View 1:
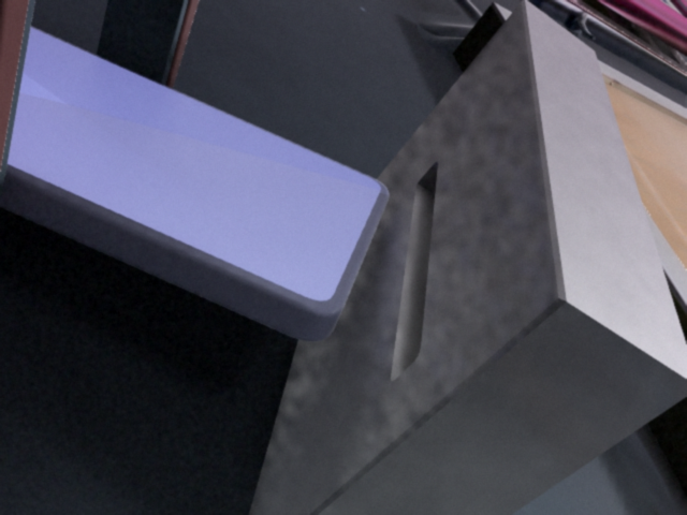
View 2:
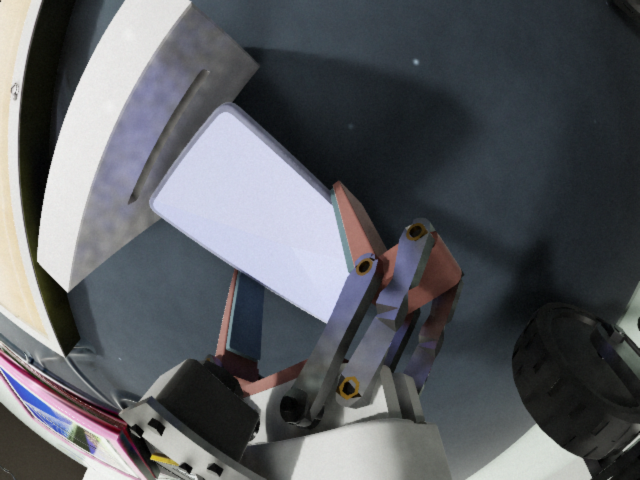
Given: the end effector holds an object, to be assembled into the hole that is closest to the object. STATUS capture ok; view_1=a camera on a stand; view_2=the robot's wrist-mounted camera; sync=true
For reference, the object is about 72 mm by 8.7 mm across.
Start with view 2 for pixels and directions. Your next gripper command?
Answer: Swing the object's rear end 15° toward the viewer, pivoting on its leading end. Twist it 7° clockwise, as seen from its rear end. Move the object 11.5 mm toward the viewer. Then push it straight in.
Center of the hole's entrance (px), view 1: [417, 253]
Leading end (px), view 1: [364, 255]
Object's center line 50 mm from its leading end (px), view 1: [166, 167]
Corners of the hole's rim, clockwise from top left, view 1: [438, 158], [420, 355], [389, 384], [416, 184]
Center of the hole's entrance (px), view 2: [162, 140]
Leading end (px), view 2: [180, 154]
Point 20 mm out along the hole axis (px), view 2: [194, 165]
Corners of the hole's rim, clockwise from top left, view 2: [202, 68], [210, 72], [136, 200], [126, 205]
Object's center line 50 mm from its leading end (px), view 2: [255, 214]
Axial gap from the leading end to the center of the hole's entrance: 7.6 mm
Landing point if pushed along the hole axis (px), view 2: [169, 146]
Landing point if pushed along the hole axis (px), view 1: [391, 272]
